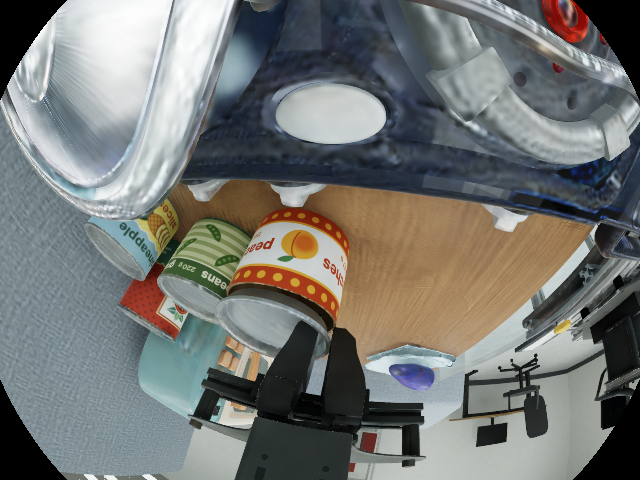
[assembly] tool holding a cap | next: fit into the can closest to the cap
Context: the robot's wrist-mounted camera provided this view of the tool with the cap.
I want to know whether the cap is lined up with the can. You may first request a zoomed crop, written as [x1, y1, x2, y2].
[160, 240, 370, 450]
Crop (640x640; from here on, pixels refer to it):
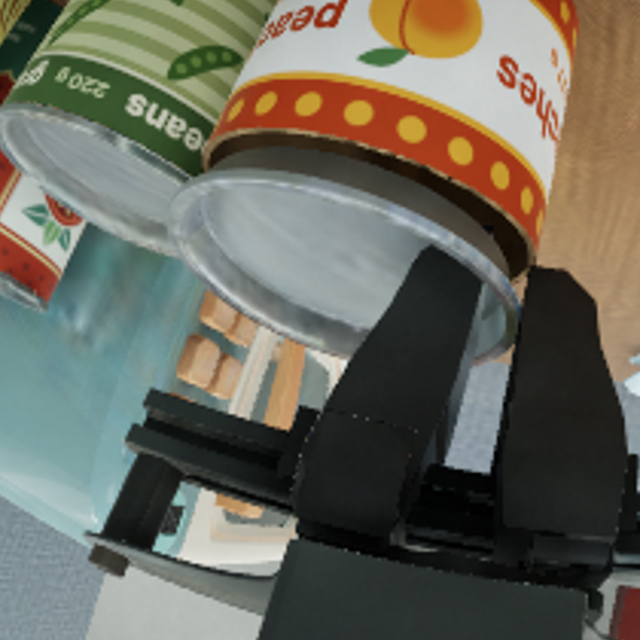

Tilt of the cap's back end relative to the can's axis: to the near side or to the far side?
Near side

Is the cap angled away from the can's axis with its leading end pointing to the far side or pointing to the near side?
Far side

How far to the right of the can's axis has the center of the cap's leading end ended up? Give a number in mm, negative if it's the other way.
-1
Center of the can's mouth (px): (364,224)
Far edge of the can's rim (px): (348,270)
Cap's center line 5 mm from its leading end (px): (342,274)
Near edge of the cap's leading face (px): (379,165)
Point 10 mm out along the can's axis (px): (348,271)
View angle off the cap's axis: 62 degrees
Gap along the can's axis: 6 mm
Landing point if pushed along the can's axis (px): (359,224)
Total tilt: 9 degrees
